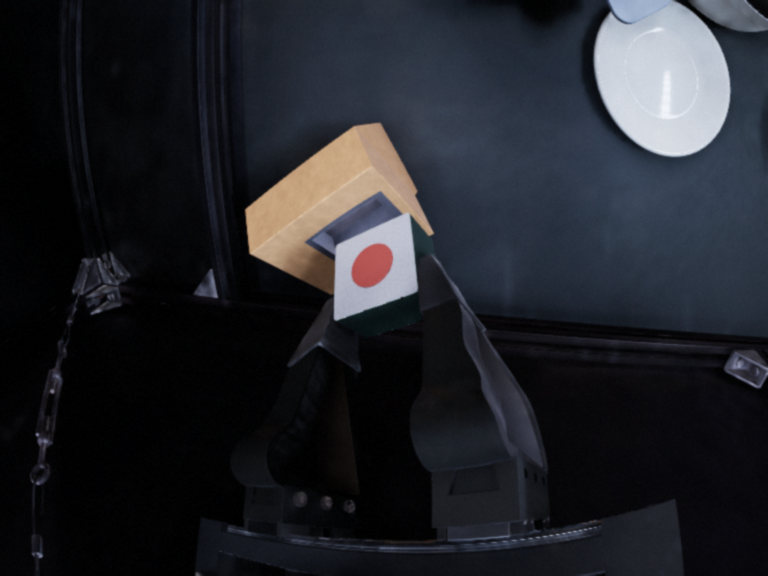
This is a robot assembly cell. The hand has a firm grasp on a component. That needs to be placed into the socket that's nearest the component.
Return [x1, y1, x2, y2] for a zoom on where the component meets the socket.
[240, 90, 540, 390]
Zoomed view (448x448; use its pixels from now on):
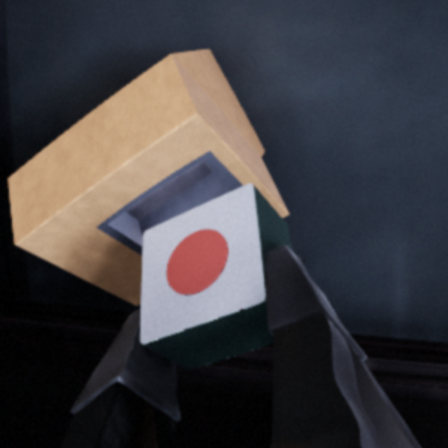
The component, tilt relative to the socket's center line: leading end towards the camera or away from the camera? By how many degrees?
4 deg away
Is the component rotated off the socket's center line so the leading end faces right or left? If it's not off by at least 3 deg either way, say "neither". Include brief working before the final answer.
Leading end at (215, 226)
30 mm back along its center line: (221, 319)
If it were straight, that would be at (249, 316)
The difference has a component of 28.1 px left
At about 3.95 px/mm, that's 28.1 / 3.95 = 7.1 mm
Its back end leans asin(7.1 / 30) = 14° that way, so its leading end points right
Answer: Right
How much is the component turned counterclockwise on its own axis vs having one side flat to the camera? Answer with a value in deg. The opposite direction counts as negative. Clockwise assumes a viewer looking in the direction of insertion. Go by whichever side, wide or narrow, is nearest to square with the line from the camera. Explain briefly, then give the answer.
Across its leading end, its midline runs from (163, 248) to (271, 202)
Square to the camera, that would run from (152, 230) to (278, 222)
So it's rolled about 30° counterclockwise
Answer: +30
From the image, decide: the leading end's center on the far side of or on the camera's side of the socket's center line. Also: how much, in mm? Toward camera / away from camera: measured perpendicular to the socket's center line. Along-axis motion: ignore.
9.3 mm to the camera's side
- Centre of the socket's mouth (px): (172, 207)
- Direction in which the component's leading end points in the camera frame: [-0.05, -0.85, 0.52]
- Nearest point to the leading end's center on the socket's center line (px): (188, 255)
